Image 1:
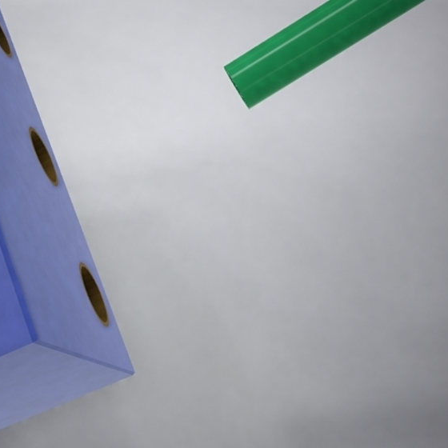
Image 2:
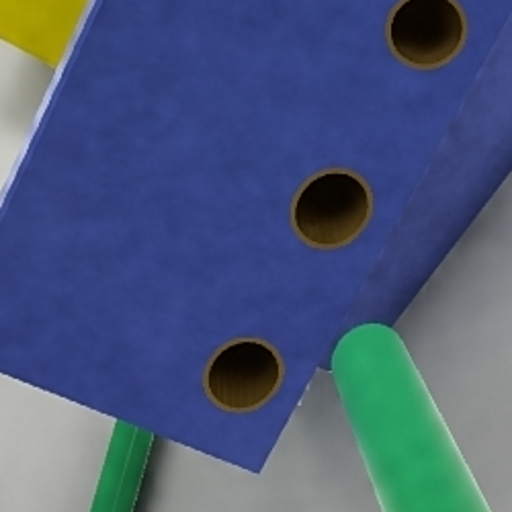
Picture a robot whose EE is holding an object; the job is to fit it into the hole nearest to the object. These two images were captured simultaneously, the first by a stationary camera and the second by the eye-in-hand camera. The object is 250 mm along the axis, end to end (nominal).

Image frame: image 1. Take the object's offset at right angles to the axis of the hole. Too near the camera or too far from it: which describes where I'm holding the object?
Too far from it.
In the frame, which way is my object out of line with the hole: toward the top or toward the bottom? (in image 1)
bottom
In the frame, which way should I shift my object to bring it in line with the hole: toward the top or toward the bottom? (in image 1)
top
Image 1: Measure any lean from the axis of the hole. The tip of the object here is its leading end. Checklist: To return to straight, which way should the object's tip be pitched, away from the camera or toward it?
The tip should be pitched 2° away from the camera.
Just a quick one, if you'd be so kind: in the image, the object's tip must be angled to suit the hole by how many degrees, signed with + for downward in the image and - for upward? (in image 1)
-6°
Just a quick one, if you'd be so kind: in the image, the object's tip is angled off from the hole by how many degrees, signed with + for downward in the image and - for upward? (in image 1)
+6°
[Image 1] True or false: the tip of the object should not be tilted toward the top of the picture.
False
